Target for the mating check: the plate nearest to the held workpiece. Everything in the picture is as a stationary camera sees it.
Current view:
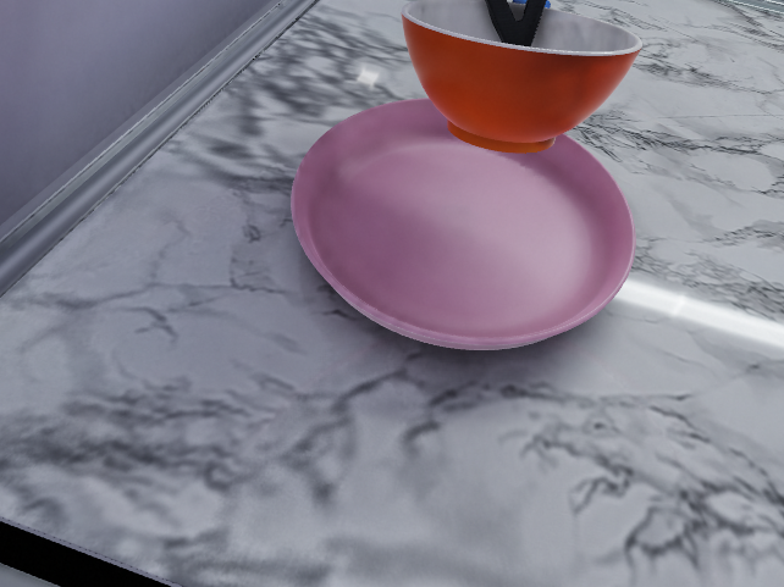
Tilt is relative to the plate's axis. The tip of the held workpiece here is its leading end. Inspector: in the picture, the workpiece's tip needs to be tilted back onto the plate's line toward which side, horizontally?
Left
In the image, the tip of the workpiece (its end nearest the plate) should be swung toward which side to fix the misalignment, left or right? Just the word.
left
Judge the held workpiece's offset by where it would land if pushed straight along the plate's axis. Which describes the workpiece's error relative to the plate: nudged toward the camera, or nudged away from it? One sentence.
It's nudged away from the camera.
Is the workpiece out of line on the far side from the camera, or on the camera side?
On the far side from the camera, 15 mm.
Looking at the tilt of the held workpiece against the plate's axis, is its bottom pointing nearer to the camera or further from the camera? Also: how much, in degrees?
15 deg nearer
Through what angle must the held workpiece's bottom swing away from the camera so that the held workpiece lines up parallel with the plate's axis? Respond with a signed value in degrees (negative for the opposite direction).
15
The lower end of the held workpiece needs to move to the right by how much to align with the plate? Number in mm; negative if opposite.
-10
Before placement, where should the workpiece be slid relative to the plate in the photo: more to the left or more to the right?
It should be slid more to the left.
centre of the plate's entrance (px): (467, 194)
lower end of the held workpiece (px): (500, 131)
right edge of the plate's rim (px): (631, 232)
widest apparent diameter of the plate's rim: 339 px
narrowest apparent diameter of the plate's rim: 231 px
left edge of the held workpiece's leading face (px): (447, 122)
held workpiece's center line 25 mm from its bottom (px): (509, 85)
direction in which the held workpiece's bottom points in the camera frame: [-0.11, 0.83, 0.54]
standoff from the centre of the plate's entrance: 37 mm
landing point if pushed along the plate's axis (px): (487, 182)
